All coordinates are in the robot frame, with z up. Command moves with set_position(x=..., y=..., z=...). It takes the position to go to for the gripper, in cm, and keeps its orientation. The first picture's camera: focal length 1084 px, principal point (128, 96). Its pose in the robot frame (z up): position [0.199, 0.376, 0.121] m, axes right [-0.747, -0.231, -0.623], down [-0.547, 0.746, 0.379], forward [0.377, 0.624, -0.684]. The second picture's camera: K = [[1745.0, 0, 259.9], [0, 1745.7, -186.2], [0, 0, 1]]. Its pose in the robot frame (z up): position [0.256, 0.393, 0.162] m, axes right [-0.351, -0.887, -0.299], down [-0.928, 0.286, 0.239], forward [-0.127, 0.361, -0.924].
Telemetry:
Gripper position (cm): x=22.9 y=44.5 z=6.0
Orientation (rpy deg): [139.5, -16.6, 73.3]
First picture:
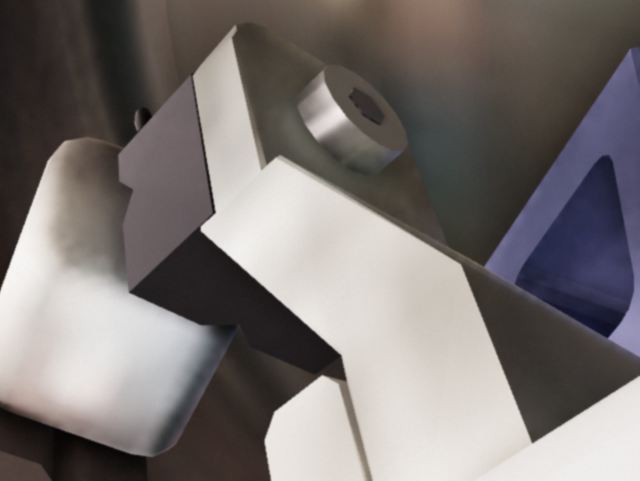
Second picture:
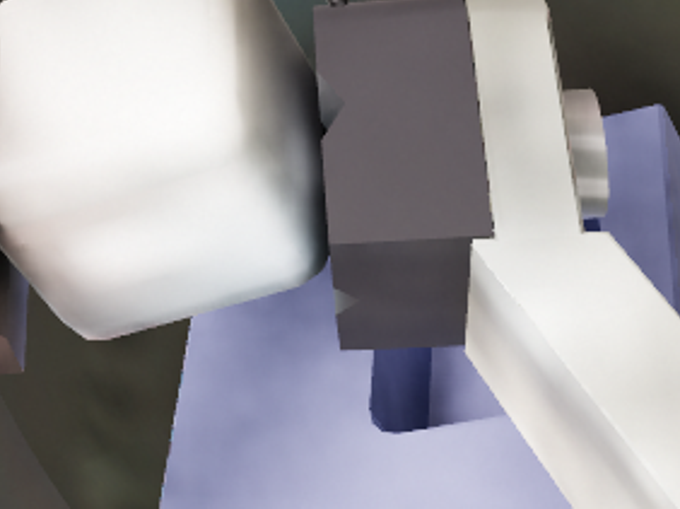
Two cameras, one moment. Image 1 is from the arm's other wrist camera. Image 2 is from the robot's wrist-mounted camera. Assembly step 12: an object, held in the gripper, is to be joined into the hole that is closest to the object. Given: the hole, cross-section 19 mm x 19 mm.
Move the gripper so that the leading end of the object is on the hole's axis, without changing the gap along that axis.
set_position(x=23.3, y=43.7, z=5.1)
